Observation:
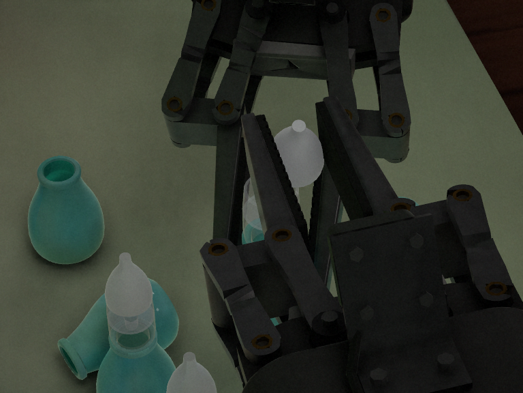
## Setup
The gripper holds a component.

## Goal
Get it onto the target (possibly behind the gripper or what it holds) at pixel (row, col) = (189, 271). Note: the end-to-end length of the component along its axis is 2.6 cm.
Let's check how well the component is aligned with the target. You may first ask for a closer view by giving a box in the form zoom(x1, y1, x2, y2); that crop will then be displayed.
zoom(200, 70, 390, 260)
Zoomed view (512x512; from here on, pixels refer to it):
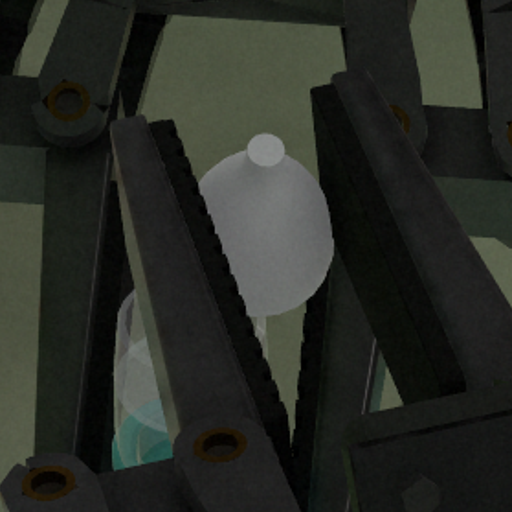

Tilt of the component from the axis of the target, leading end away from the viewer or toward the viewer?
Away

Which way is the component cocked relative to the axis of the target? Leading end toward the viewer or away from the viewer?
Away

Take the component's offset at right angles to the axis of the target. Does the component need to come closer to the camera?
Yes.

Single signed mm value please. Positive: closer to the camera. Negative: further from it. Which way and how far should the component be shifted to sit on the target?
3.4

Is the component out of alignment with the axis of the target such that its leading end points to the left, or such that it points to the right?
Left

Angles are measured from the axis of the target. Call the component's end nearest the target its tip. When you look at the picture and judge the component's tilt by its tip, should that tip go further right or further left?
The tip should go further right.

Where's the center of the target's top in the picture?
[191, 320]

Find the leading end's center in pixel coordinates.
[255, 249]

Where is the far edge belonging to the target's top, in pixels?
[191, 268]

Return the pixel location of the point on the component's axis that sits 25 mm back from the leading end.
[266, 153]

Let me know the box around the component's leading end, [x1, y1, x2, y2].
[178, 181, 332, 318]

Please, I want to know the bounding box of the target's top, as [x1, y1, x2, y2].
[116, 268, 265, 373]

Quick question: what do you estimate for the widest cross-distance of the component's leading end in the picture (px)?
154 px

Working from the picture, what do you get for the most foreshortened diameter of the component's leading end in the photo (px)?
136 px

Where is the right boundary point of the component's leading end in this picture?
[332, 250]

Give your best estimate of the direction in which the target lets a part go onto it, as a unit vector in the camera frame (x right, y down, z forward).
[0.01, 0.71, 0.71]

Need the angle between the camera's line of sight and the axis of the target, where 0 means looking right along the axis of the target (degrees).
45°

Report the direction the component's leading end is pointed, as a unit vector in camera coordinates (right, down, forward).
[-0.03, 0.45, 0.89]

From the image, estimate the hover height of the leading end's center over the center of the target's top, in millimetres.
9.5 mm

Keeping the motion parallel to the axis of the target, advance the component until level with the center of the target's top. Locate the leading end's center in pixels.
[254, 302]
